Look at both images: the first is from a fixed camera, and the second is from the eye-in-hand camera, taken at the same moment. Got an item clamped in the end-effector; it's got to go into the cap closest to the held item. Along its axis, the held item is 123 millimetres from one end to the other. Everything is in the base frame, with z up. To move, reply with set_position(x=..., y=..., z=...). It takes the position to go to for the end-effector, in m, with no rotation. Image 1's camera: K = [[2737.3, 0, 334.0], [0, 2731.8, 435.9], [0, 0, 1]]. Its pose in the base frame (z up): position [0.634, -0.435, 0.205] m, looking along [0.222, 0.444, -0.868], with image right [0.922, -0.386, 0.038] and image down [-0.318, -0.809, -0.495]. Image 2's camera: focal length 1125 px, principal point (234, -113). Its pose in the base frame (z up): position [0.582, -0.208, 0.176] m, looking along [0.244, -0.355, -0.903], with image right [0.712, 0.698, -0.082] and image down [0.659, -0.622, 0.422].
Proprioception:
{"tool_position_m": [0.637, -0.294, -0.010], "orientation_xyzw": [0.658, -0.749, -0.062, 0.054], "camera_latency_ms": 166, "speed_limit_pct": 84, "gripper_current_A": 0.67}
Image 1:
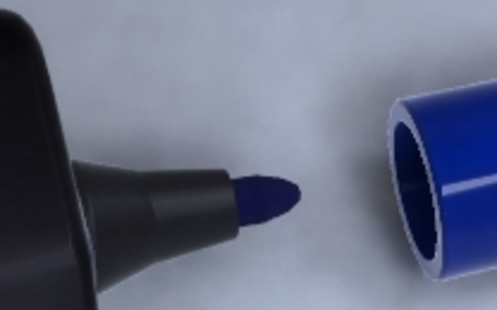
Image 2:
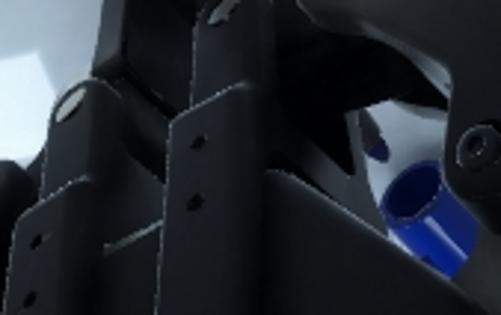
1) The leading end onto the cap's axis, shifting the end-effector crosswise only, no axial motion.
set_position(x=0.637, y=-0.295, z=-0.012)
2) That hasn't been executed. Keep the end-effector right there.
set_position(x=0.637, y=-0.294, z=-0.010)
